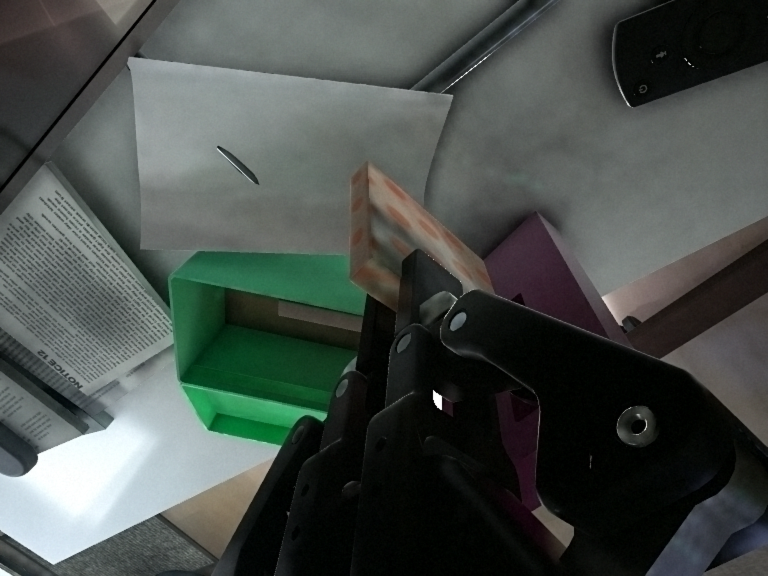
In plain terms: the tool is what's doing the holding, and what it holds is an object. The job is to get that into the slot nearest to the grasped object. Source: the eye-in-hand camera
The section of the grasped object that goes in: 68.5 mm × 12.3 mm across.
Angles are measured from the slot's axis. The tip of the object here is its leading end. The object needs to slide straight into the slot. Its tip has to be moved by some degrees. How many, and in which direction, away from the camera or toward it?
14 degrees, toward the camera.
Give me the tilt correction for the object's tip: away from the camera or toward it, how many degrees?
Toward the camera, 14°
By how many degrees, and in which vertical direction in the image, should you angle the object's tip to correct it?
3° down
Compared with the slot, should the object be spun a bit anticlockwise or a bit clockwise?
anticlockwise
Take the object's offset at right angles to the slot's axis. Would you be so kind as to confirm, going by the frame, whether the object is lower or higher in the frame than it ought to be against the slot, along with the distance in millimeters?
Higher, 2.8 mm
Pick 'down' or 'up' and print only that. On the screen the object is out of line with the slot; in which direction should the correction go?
down
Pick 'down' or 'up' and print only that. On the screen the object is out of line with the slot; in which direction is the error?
up
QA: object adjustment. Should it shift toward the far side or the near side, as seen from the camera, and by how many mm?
Near side, 13.8 mm
